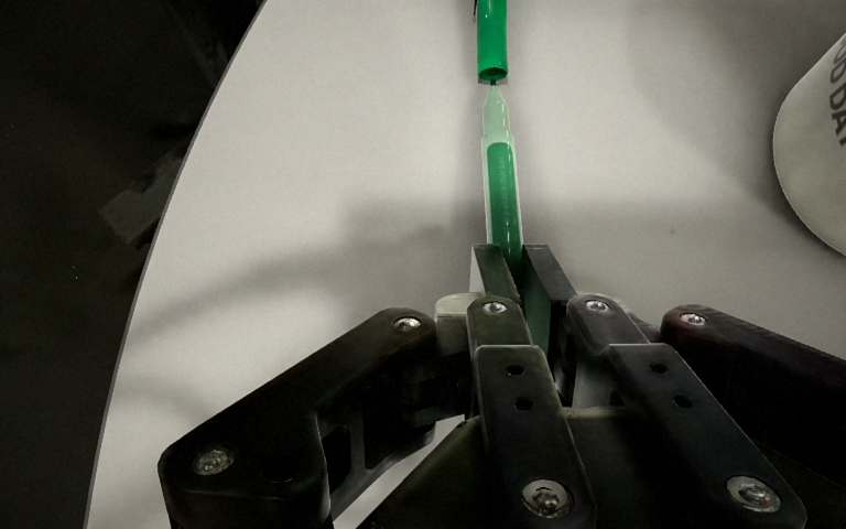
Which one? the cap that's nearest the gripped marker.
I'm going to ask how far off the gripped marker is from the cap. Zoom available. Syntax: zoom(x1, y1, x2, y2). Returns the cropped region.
zoom(440, 30, 560, 150)
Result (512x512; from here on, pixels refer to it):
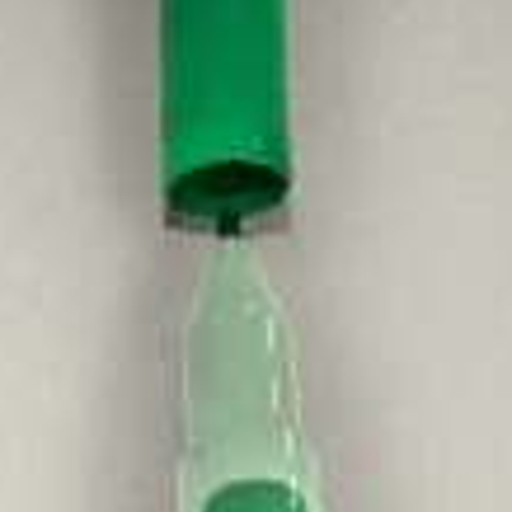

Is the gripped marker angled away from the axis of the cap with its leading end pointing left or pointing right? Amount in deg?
1° left

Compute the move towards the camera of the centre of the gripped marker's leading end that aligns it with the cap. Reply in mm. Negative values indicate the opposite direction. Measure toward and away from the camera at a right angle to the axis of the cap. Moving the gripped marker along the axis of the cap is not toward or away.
+0.8

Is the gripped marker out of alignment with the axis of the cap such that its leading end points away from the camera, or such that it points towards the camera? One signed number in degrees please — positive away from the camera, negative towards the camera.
+14
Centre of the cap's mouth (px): (227, 189)
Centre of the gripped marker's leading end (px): (226, 198)
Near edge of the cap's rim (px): (225, 161)
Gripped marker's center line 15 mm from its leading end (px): (238, 354)
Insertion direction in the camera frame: [-0.03, -0.98, 0.18]
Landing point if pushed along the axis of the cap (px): (226, 194)
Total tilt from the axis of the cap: 14°
